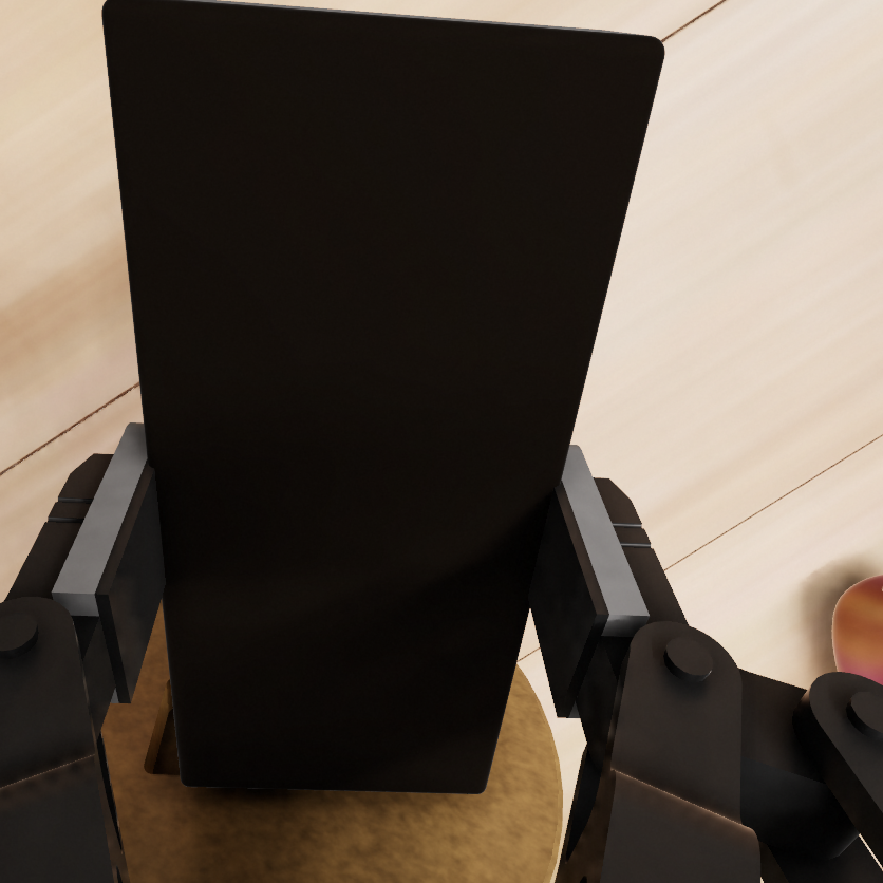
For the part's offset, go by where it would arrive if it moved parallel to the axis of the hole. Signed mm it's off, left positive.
-8.1 mm

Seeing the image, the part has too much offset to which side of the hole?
The right

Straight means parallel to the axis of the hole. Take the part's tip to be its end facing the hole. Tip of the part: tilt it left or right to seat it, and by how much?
Left by 2°

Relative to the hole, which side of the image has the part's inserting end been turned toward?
Right

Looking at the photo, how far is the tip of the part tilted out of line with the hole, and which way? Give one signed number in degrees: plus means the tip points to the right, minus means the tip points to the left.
2°

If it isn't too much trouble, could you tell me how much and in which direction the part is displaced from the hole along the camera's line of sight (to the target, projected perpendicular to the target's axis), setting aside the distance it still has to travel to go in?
6.4 mm toward the camera

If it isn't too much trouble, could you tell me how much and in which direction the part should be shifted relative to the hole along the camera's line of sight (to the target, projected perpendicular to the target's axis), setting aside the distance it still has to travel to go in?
6.4 mm away from the camera

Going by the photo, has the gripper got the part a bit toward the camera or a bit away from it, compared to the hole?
A bit toward the camera, 6.4 mm.
